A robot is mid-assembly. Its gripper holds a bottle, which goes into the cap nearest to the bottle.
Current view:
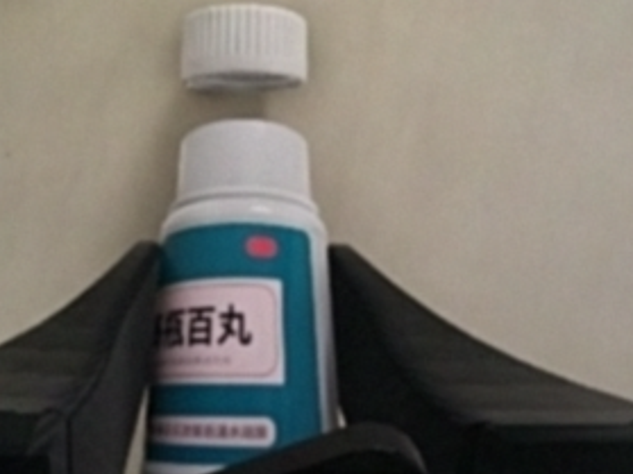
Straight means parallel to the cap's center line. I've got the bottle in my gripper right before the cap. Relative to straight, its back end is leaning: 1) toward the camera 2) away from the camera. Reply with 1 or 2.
1
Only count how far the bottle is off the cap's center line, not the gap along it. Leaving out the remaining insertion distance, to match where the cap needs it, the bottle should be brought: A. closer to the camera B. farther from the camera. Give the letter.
B
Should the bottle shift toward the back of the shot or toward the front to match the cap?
Toward the back
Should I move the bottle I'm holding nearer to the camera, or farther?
I should move it farther.
